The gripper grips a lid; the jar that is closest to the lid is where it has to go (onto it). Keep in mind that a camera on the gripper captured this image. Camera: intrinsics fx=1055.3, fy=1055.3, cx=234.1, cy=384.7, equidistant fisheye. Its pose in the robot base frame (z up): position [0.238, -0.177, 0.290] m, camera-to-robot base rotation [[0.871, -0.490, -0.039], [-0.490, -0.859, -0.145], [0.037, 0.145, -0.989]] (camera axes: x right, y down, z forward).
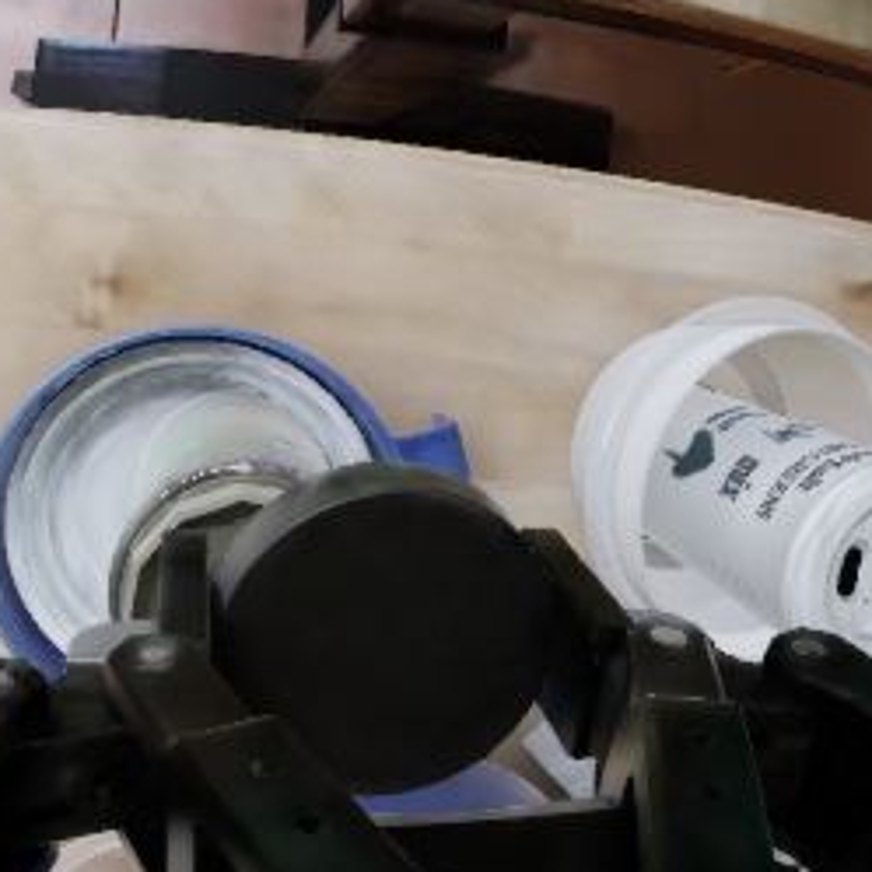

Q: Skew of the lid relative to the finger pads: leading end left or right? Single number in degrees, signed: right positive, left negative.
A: 0

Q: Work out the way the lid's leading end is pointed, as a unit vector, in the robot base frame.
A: [0.02, 0.08, -1.00]

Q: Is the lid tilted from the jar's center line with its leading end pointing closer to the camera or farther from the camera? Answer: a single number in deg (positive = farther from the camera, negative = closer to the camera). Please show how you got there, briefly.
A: Leading end at (374, 617)
10 mm back along its center line: (387, 647)
If it were straight, that would be at (386, 642)
The difference has a component of 5.5 px farther from the camera
At about 6.34 px/mm, that's 5.5 / 6.34 = 0.9 mm
Its rear end leans asin(0.9 / 10) = 5° that way, so its leading end points closer to the camera
So: -5

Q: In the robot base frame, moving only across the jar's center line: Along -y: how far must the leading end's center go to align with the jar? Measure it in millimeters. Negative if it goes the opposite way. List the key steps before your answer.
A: Move right ≈ -19.2 mm, along [0.97, -0.23, 0.00]
Move farther from the camera ≈ 2.0 mm, along [-0.23, -0.97, 0.00]
y: -19.2 × -0.23 + 2.0 × -0.97 = 2.5 mm
So: -2.5

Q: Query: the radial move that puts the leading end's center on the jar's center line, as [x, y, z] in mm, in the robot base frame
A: [-19.1, 2.4, 0.0]

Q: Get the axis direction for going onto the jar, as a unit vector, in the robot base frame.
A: [0.00, 0.00, -1.00]

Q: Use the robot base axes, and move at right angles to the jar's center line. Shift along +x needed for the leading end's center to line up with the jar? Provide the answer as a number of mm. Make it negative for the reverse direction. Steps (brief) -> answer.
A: Move right ≈ -19.2 mm, along [0.97, -0.23, 0.00]
Move farther from the camera ≈ 2.0 mm, along [-0.23, -0.97, 0.00]
x: -19.2 × 0.97 + 2.0 × -0.23 = -19.1 mm
So: -19.1
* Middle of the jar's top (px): (249, 617)
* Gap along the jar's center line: 20.1 mm
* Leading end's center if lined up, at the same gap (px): (256, 664)
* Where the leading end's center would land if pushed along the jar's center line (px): (355, 575)
